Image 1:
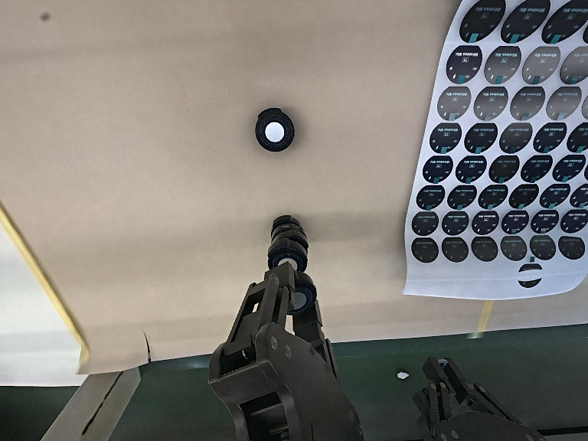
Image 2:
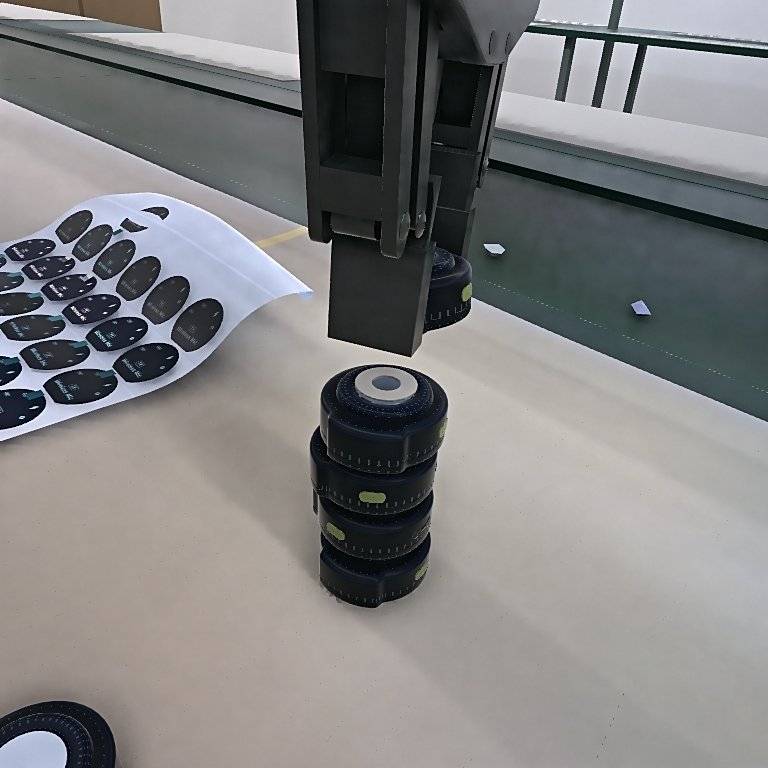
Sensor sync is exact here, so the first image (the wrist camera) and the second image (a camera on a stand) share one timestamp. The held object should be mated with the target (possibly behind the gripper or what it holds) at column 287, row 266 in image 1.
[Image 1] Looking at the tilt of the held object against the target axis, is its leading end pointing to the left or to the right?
left
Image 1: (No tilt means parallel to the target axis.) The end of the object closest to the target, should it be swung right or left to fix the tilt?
It should be swung right.
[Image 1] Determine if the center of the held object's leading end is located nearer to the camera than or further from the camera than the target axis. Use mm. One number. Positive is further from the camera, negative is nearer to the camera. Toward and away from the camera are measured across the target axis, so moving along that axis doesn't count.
6
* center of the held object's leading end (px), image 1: (291, 287)
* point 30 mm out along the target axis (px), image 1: (288, 296)
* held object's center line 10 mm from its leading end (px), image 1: (294, 297)
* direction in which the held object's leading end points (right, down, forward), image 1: [-0.17, -0.41, 0.90]
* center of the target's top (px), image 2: (386, 382)
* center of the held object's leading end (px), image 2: (403, 311)
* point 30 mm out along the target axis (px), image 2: (395, 255)
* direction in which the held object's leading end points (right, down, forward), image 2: [0.05, 0.90, 0.44]
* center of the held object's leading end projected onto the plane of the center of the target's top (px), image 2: (398, 369)
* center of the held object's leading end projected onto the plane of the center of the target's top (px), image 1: (291, 273)
